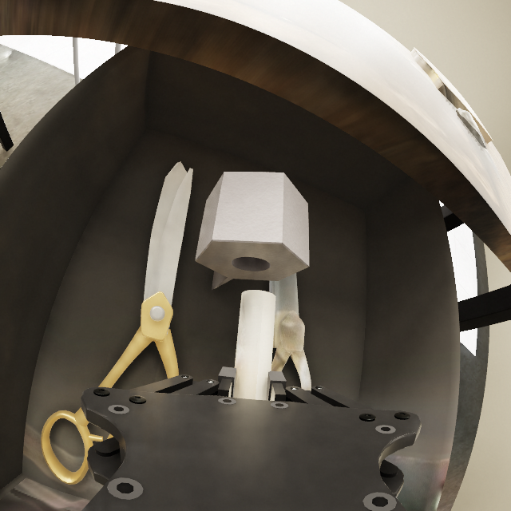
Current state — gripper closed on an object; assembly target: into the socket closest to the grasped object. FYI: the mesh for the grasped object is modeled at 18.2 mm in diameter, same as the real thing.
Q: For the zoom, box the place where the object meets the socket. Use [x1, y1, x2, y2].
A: [150, 220, 350, 420]
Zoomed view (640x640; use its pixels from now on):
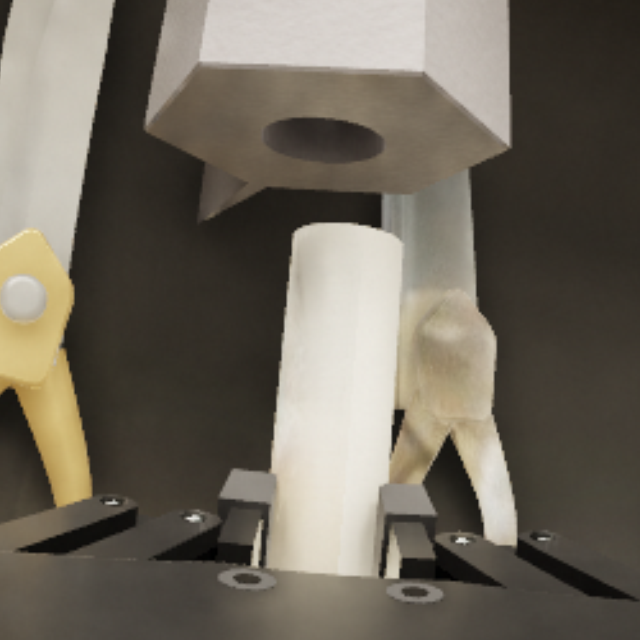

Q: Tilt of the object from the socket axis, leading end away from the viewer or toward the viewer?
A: Away

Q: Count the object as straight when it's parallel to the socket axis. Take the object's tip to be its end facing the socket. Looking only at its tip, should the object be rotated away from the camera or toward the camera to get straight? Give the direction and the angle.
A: Toward the camera, 3°

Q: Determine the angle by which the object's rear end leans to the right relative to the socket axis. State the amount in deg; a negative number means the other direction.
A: 0

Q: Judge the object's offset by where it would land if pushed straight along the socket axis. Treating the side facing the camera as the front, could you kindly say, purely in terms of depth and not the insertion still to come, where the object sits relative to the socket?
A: Behind it

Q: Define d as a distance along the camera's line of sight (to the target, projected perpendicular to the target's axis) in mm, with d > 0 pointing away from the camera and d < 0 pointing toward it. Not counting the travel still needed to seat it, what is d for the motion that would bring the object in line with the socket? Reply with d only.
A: -3.8

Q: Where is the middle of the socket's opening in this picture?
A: (322,141)

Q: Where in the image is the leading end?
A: (348,240)

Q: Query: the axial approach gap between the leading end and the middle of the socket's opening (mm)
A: 15.7 mm

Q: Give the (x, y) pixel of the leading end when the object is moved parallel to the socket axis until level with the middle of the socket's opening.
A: (354,152)
